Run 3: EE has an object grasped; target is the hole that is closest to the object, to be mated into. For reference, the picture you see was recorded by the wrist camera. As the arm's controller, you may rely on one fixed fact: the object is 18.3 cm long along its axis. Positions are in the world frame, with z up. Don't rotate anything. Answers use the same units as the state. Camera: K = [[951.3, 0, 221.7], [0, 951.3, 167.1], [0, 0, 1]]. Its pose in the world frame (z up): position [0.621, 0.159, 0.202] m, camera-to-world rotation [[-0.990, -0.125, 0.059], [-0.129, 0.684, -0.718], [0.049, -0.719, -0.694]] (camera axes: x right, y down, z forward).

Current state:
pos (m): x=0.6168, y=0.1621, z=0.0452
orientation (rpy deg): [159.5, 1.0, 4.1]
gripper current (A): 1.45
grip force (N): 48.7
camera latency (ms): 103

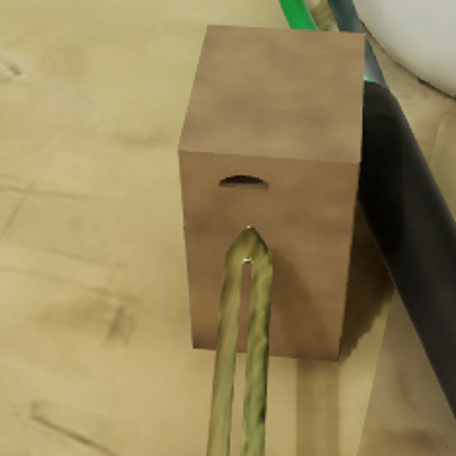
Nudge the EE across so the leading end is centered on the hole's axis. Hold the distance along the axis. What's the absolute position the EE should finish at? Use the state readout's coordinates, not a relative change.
x=0.6192, y=0.1621, z=0.0494

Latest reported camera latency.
103 ms

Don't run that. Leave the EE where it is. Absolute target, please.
x=0.6168, y=0.1621, z=0.0452
